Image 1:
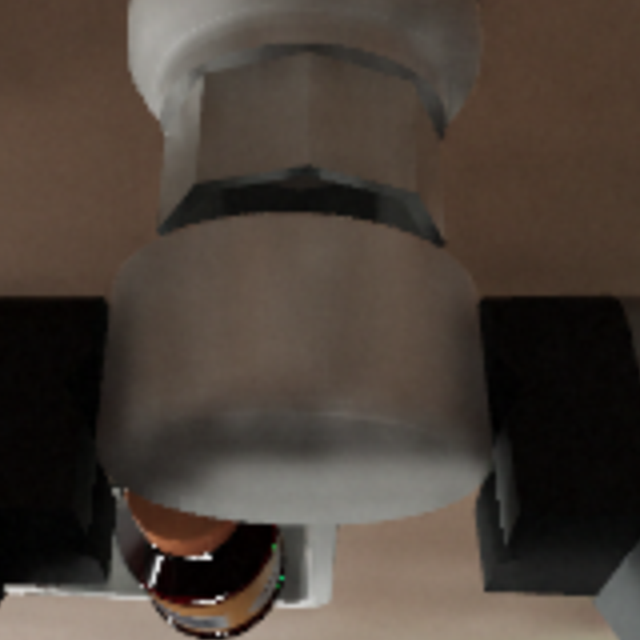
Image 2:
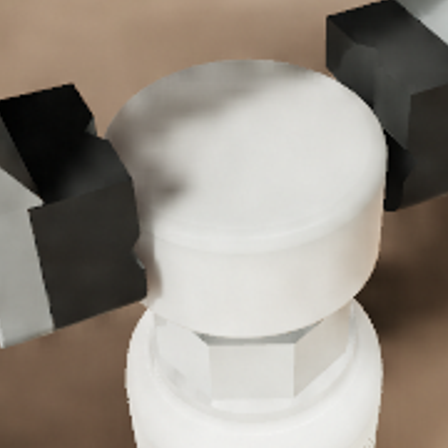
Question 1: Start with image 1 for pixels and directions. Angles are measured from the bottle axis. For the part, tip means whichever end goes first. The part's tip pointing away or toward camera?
away
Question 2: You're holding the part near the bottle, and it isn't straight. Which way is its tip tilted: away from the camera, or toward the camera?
away
